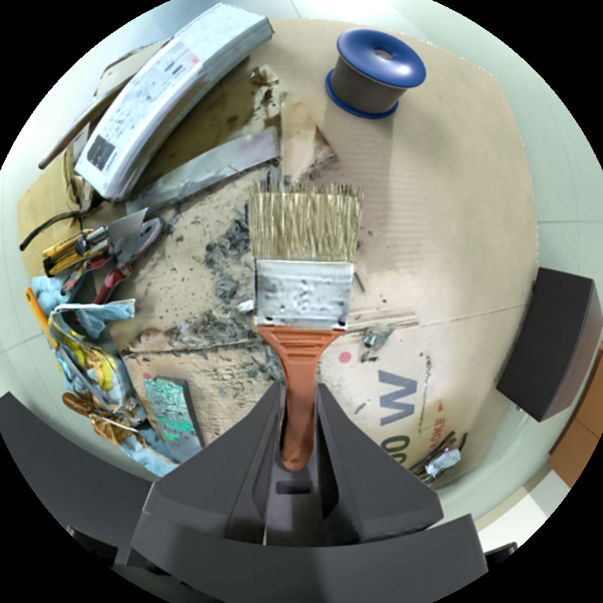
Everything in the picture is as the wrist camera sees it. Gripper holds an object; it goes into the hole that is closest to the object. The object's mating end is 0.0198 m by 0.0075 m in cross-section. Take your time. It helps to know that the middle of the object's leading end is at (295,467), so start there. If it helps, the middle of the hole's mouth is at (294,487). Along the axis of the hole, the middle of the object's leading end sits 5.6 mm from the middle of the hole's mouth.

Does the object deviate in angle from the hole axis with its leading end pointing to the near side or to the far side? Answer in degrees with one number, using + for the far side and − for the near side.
-1

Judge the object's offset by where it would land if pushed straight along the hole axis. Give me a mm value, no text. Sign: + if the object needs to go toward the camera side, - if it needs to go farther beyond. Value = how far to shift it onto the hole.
12

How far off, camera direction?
12 mm too far from the camera.

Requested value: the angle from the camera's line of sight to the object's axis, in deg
34°

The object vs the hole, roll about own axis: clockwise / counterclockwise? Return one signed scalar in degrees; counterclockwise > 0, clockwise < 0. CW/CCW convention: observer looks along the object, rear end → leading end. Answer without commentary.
+1

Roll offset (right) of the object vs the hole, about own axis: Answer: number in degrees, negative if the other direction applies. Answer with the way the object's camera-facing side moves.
+1

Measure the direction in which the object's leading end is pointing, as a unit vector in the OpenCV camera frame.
[-0.04, 0.97, 0.24]

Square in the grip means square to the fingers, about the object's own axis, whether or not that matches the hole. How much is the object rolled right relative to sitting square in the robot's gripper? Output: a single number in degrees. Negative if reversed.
+7

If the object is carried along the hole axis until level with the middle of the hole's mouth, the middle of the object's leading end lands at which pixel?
(294,471)
